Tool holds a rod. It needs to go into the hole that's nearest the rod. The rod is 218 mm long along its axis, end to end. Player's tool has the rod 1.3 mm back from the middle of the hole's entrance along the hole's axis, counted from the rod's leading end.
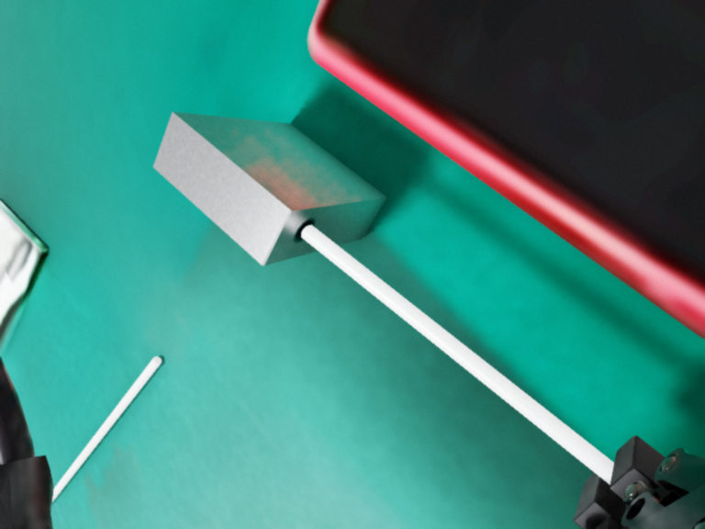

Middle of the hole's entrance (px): [304, 230]
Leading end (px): [305, 230]
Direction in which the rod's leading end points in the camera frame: [-0.75, -0.59, 0.29]
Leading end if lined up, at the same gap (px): [307, 233]
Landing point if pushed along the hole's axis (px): [302, 227]

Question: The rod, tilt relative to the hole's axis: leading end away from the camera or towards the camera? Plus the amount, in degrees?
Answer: Towards, 1 deg

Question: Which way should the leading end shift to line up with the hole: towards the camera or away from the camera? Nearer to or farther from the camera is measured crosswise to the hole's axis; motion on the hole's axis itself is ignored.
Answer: Away

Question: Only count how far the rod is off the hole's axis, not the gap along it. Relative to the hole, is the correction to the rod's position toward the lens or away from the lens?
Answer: Away from the lens

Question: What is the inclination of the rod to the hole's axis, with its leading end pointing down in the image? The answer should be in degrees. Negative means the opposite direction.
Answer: 1

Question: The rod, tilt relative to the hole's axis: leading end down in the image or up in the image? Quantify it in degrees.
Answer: Down, 1 deg
